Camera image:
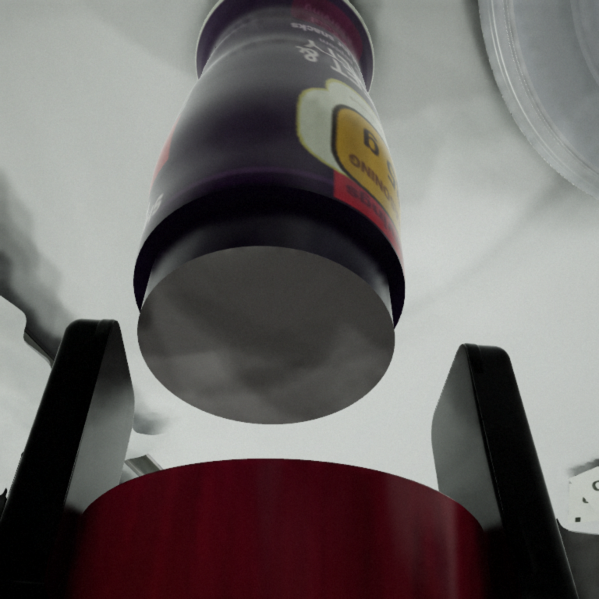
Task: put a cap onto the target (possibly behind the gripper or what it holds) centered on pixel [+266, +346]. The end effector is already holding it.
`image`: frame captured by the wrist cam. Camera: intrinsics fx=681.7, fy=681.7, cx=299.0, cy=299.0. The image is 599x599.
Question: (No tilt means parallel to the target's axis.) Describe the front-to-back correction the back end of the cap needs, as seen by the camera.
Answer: Leaning toward the camera
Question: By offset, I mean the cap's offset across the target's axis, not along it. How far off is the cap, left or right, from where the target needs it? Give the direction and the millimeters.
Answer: 4 mm right
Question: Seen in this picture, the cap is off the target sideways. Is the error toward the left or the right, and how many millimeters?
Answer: Toward the right, 4 mm
